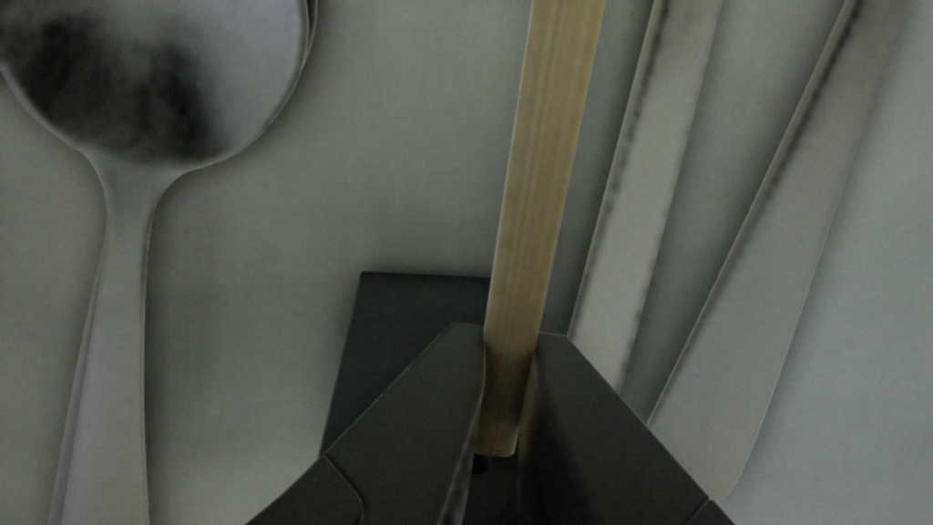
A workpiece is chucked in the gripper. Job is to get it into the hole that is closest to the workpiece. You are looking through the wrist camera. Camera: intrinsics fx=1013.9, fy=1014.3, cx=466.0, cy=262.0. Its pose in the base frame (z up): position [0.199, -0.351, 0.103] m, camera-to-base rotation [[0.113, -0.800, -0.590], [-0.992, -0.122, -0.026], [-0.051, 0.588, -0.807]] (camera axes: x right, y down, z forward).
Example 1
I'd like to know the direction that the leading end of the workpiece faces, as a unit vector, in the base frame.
[-0.99, -0.02, -0.11]
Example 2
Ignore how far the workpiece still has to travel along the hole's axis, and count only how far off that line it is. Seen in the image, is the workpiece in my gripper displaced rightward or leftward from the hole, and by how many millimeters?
Rightward, 4.0 mm
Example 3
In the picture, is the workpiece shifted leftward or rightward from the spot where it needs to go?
It's shifted rightward.
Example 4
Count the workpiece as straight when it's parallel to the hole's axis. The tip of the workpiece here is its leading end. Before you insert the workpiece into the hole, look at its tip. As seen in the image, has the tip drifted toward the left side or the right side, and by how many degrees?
The left side, 4 degrees
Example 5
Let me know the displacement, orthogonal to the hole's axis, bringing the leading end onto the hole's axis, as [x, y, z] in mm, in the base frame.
[-0.4, 3.9, -0.2]
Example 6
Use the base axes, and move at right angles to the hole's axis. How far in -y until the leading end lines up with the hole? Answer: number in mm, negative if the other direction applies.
-3.9
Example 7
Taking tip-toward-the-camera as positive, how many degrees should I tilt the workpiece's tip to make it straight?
7 degrees
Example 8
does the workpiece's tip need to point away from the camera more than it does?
no
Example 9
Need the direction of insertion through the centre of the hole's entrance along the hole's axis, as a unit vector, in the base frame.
[-1.00, -0.09, 0.00]
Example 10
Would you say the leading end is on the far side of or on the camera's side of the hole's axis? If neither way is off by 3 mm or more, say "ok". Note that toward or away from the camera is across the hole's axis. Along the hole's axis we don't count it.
ok
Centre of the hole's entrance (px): [459, 449]
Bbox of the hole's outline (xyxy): [424, 424, 492, 475]
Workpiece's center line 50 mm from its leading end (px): [551, 97]
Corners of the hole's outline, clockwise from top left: [429, 424], [492, 428], [490, 475], [424, 472]
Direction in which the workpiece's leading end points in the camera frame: [-0.09, 0.73, 0.68]
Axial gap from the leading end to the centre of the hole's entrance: 2.1 mm
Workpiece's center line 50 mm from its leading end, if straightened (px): [510, 63]
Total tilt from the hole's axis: 8°
